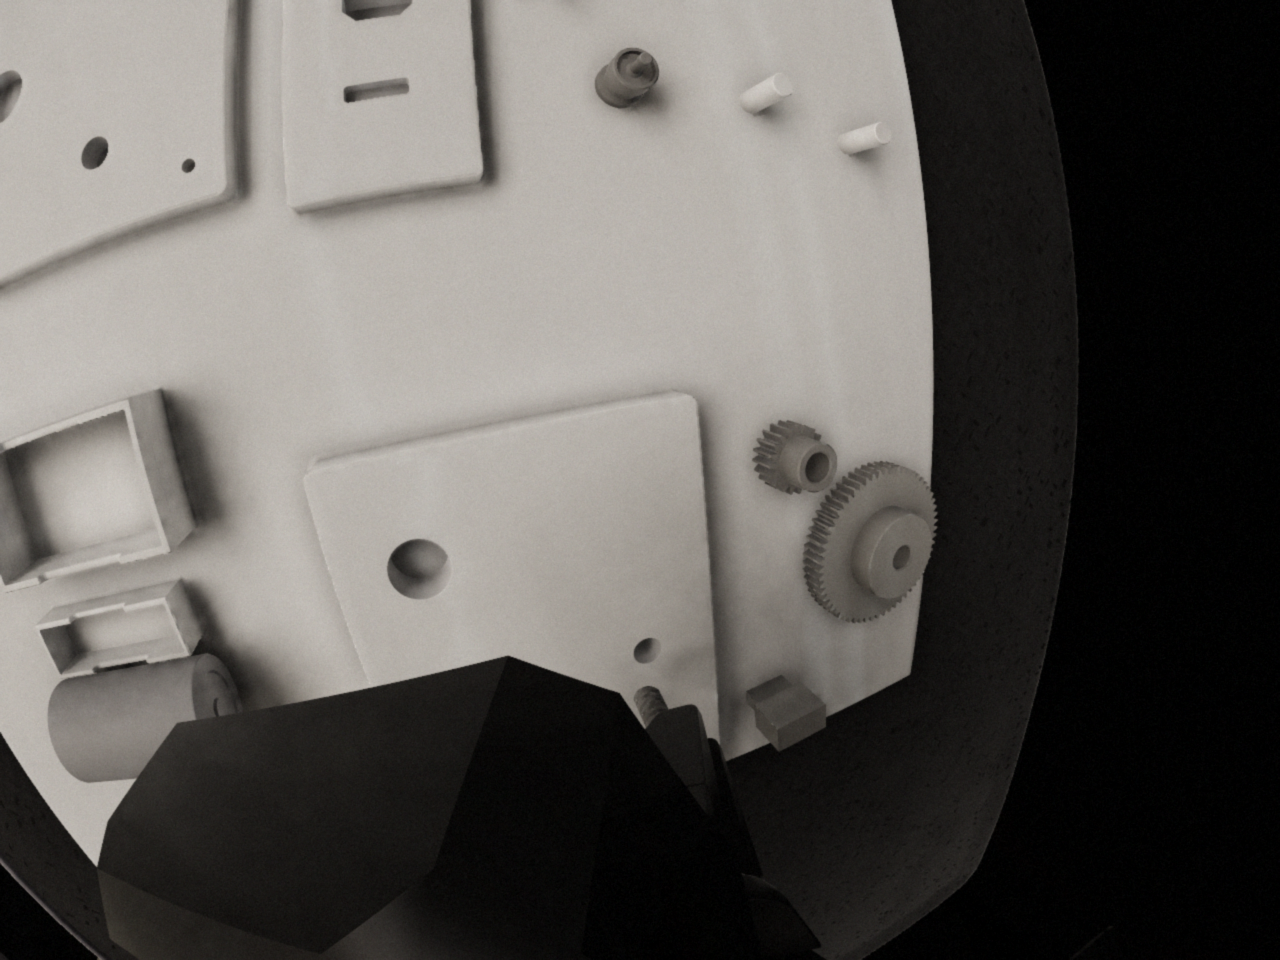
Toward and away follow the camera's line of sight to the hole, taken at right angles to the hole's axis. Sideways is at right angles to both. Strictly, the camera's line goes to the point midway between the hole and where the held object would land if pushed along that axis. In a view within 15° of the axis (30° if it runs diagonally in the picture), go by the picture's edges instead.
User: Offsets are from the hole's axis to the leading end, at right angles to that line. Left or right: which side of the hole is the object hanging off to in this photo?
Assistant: left
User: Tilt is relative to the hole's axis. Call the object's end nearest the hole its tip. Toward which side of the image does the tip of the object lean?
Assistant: Right
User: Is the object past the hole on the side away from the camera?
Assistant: Yes
